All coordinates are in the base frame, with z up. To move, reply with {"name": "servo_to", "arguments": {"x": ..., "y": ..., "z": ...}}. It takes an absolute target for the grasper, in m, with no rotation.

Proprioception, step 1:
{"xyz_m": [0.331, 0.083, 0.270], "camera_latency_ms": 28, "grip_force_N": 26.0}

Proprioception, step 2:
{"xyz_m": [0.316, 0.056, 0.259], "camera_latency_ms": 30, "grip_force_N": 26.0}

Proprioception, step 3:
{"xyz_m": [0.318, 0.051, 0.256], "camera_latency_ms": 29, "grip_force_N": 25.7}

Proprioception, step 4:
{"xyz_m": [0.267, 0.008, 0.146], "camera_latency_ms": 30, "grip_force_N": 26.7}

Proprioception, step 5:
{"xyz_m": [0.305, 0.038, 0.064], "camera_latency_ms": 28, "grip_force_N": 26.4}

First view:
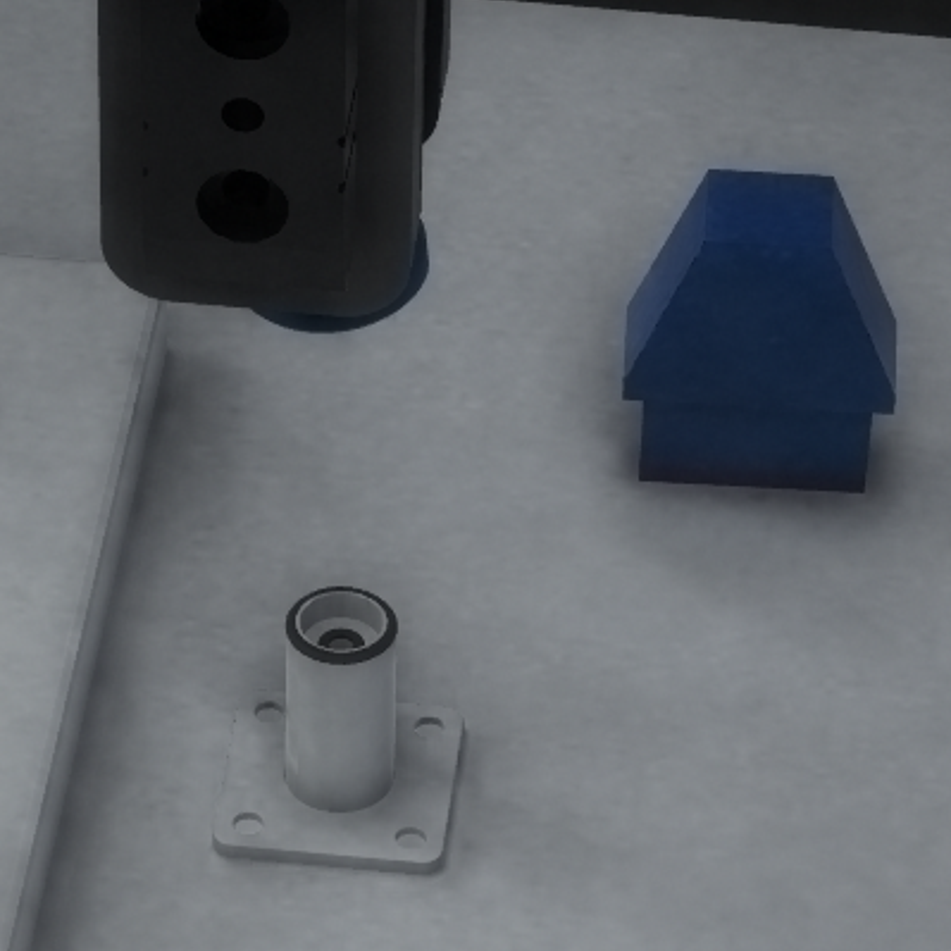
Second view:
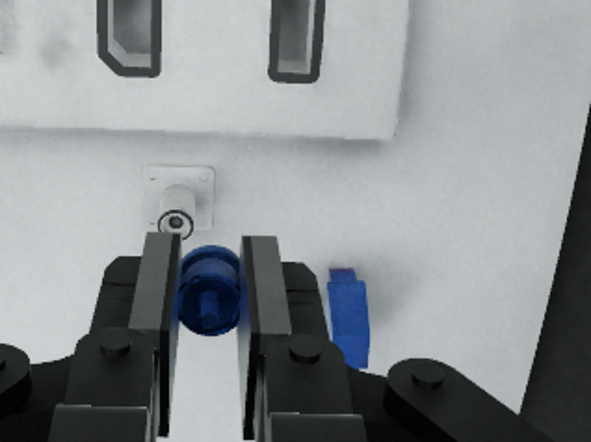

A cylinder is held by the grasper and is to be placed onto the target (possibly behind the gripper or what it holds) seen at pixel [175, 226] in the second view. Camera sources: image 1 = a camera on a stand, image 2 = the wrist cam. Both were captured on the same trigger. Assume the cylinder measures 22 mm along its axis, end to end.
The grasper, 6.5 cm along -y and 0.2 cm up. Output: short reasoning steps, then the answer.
Now at [0.305, 0.038, 0.064]
Move by [0.000, -0.065, 0.002]
x: 0.305 + 0.000 = 0.305
y: 0.038 - 0.065 = -0.027
z: 0.064 + 0.002 = 0.066
Answer: {"name": "servo_to", "arguments": {"x": 0.305, "y": -0.027, "z": 0.066}}

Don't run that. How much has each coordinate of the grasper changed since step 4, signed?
[0.038, 0.030, -0.082]

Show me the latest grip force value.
26.4 N
